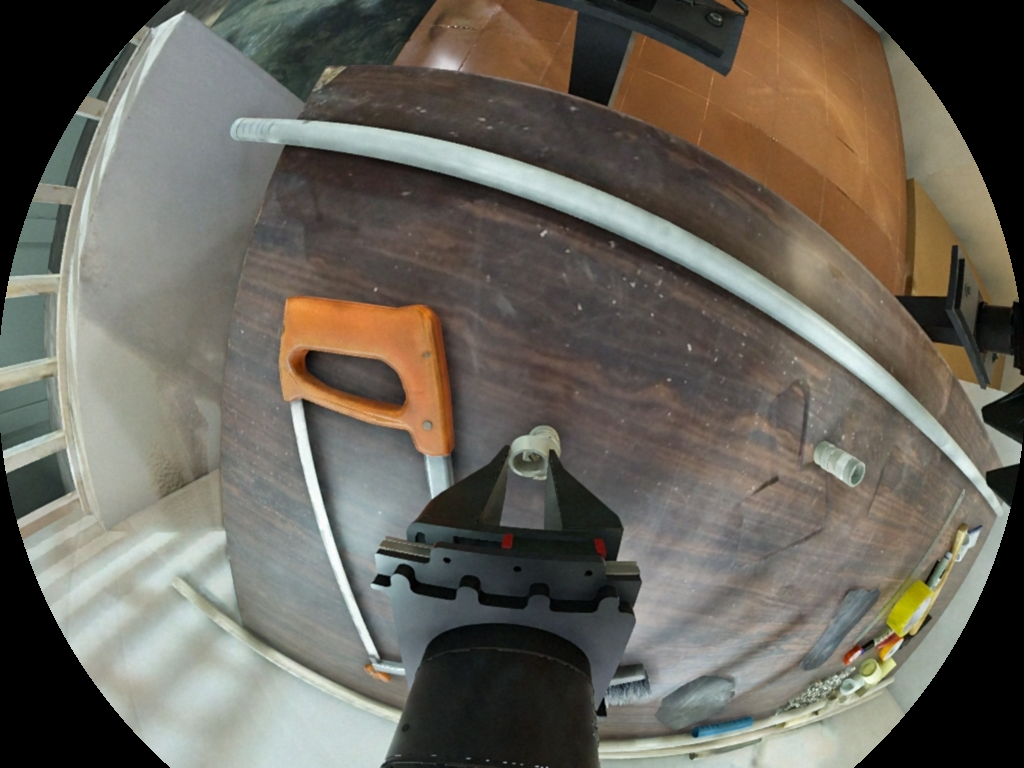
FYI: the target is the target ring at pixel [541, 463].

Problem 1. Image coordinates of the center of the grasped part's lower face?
(530, 450)
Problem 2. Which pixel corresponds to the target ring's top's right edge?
(559, 463)
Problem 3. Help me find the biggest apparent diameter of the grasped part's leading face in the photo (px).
39
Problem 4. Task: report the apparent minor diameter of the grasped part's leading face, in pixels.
29
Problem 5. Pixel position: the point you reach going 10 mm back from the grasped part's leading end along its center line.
(528, 463)
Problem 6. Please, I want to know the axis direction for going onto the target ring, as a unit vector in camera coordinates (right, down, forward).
[0.07, -0.18, 0.98]
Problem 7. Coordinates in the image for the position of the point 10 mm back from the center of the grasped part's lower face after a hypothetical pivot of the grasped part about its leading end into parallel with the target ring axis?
(529, 457)
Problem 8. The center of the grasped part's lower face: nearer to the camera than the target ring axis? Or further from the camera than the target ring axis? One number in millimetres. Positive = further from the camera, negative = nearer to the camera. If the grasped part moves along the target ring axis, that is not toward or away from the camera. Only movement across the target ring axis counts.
-12.1
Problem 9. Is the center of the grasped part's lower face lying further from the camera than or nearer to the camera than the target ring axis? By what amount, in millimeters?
12.1 mm nearer
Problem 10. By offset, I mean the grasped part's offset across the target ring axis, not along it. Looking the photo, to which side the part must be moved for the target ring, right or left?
Right
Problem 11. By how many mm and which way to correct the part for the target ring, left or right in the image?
6.2 mm right
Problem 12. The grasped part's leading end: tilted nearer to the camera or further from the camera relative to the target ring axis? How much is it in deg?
22 degrees nearer
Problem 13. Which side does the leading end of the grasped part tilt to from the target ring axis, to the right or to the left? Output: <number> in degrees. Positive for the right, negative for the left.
+3
